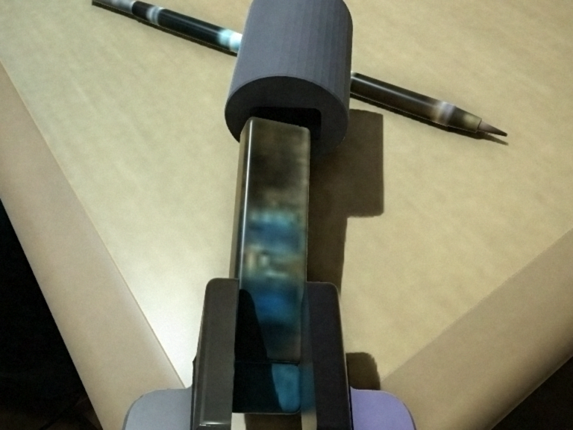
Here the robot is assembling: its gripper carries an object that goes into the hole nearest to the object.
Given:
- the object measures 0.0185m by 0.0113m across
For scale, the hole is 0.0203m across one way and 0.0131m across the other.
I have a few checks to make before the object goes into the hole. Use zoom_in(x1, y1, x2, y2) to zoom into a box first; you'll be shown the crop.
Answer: zoom_in(90, 40, 420, 370)
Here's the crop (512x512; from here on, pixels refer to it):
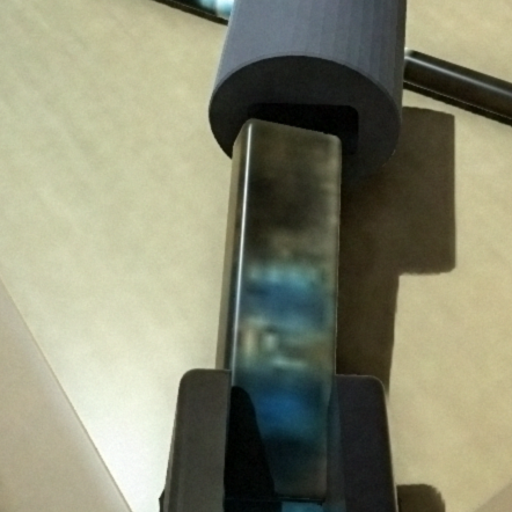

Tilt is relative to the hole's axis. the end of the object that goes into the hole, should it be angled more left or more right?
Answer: right

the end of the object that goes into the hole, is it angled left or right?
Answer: left

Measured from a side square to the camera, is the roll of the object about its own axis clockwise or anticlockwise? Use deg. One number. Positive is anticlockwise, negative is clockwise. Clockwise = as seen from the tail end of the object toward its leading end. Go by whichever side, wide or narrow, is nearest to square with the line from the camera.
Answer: -15

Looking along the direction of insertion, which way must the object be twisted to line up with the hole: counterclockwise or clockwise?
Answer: counterclockwise

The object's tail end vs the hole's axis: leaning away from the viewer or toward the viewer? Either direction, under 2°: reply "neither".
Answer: away

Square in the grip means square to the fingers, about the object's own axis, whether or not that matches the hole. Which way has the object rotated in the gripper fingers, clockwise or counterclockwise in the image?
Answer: Clockwise

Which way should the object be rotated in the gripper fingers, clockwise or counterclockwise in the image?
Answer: Counterclockwise
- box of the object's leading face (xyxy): [232, 112, 344, 159]
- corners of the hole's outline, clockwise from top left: (245, 102), (358, 105), (358, 155), (253, 151)
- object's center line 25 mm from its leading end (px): (280, 265)
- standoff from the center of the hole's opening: 2 mm
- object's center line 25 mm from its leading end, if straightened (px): (269, 249)
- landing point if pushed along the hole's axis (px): (288, 129)
